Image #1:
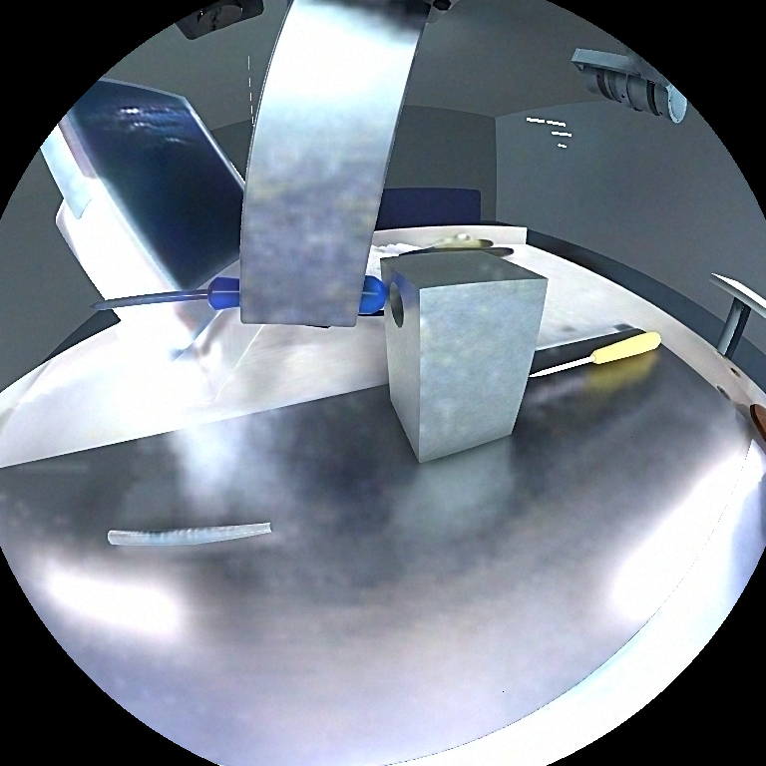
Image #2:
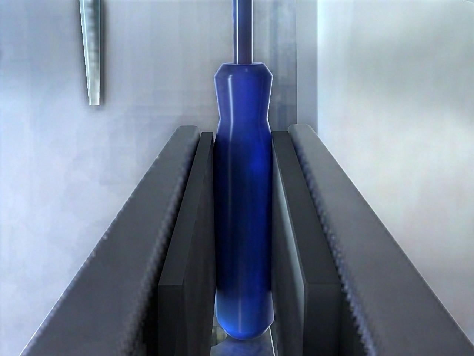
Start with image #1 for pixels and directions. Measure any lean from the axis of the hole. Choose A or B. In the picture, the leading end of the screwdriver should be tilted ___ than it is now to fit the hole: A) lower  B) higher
B
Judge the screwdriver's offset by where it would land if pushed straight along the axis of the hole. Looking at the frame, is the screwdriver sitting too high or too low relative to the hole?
Too high
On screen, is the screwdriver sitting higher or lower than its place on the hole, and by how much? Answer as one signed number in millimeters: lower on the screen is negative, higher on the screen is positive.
+3 mm
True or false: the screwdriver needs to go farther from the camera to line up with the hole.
False
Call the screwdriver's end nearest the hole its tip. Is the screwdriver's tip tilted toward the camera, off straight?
No.
